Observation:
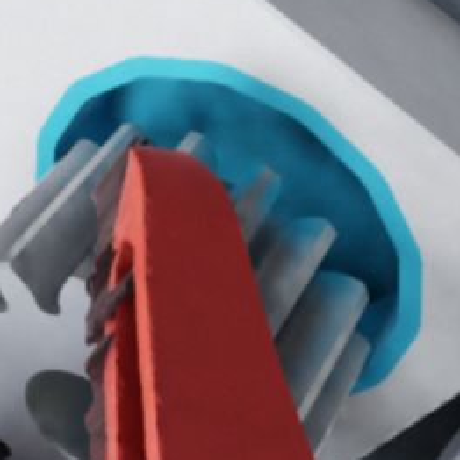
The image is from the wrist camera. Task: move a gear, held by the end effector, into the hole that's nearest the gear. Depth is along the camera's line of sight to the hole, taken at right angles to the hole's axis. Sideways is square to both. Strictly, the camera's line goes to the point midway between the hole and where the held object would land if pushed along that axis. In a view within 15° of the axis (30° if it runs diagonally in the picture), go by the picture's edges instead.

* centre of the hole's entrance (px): (213, 242)
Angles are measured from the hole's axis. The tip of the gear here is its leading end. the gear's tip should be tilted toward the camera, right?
no
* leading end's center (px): (200, 271)
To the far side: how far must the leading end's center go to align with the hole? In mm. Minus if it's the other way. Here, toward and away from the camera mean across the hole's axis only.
-2
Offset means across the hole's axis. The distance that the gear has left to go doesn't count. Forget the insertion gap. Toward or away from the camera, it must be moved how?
Toward the camera
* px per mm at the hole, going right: 8.5
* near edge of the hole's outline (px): (299, 121)
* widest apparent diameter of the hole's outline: 385 px
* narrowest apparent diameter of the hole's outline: 265 px
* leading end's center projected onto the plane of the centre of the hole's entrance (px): (212, 255)
